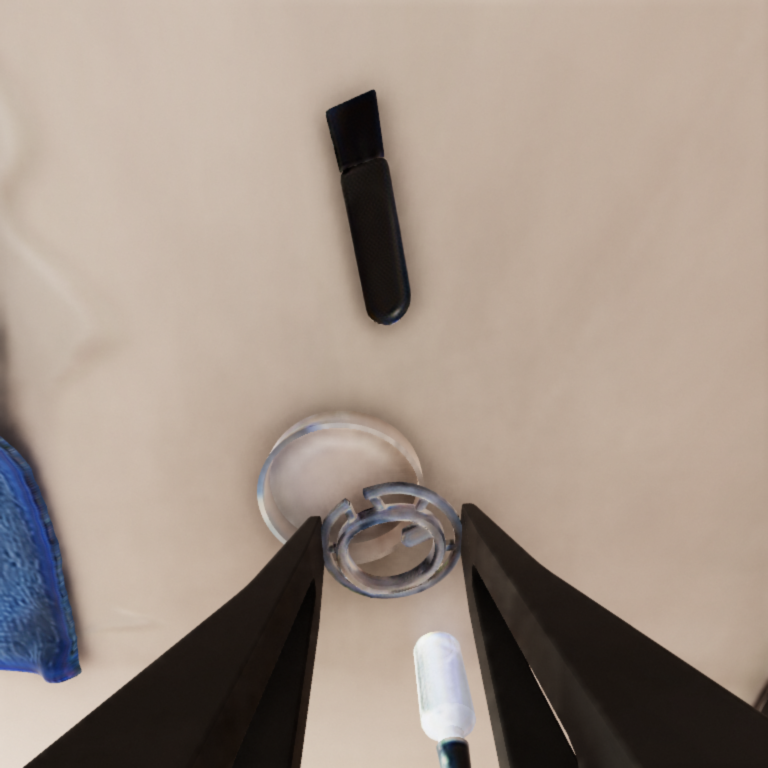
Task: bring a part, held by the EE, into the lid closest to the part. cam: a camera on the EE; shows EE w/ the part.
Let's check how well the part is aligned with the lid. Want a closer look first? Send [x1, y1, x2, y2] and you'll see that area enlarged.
[250, 330, 650, 730]
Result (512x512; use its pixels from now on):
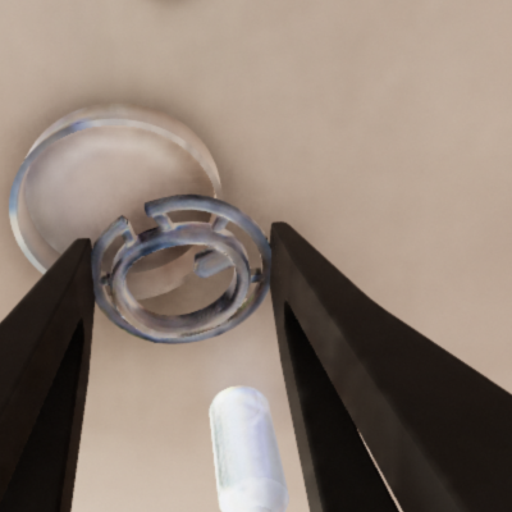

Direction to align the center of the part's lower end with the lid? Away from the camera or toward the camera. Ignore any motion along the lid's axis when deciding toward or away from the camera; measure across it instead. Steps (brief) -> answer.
Leading end at [177, 268], lid at [117, 216]
Gap along the axis ≈ 8.6 mm
Pushed straight in, it lands at [177, 242]
Its miss has a component of 22.6 px away from the camera
Scale that way ≈ 3.74 px/mm
Offset = 22.6 / 3.74 = 6.0 mm
Answer: toward

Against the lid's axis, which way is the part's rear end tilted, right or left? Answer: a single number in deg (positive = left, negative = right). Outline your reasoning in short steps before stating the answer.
Leading end at [177, 268]
10 mm back along its center line: [178, 308]
If it were straight, that would be at [178, 305]
The difference has a component of 0.7 px right
At about 5.19 px/mm, that's 0.7 / 5.19 = 0.1 mm
Its rear end leans asin(0.1 / 10) = 1° that way, so its leading end points left
Answer: -1

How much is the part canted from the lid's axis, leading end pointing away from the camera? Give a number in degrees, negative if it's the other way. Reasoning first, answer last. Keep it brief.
Leading end at [177, 268]
10 mm back along its center line: [178, 308]
If it were straight, that would be at [178, 305]
The difference has a component of 2.9 px away from the camera
At about 4.08 px/mm, that's 2.9 / 4.08 = 0.7 mm
Its rear end leans asin(0.7 / 10) = 4° that way, so its leading end points toward the camera
Answer: -4
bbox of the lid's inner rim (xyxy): [16, 125, 218, 296]
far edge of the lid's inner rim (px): [114, 296]
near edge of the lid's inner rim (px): [121, 124]
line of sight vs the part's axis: 45 deg
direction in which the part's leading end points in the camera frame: [-0.01, -0.41, 0.91]
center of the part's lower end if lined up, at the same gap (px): [113, 241]
